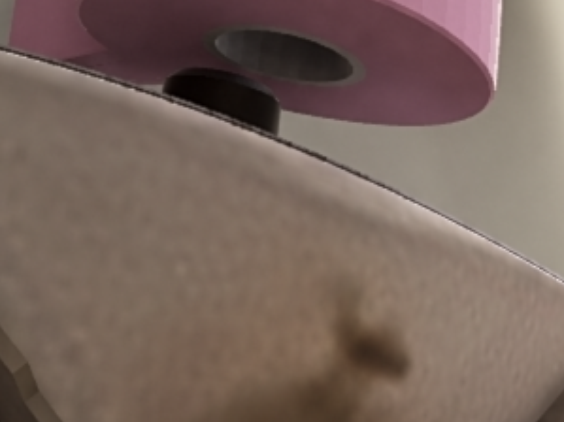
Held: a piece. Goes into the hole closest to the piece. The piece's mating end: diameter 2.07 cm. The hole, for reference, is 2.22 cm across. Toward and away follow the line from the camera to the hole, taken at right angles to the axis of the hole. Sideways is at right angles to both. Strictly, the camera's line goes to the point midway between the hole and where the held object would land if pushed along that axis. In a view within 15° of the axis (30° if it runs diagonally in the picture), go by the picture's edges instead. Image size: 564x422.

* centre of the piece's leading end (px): (224, 81)
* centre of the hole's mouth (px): (284, 57)
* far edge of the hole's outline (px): (279, 76)
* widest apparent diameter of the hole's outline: 140 px
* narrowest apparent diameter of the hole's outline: 43 px
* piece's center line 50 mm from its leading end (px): (169, 365)
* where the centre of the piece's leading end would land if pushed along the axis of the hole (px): (227, 60)
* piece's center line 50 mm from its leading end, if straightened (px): (174, 368)
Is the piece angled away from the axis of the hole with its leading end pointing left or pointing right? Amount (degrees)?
right, 1°
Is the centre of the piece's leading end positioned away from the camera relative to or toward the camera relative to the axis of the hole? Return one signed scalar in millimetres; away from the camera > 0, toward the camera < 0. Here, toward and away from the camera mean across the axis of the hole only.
7.9
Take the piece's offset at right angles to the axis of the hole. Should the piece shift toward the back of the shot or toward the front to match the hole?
Toward the front
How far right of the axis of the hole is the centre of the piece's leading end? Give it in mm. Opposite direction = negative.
-9.1
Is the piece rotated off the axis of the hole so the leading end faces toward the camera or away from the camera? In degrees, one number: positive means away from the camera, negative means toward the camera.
-3
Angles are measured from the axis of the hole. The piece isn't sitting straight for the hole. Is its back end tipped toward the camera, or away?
Away
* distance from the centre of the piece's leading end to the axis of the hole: 12.0 mm
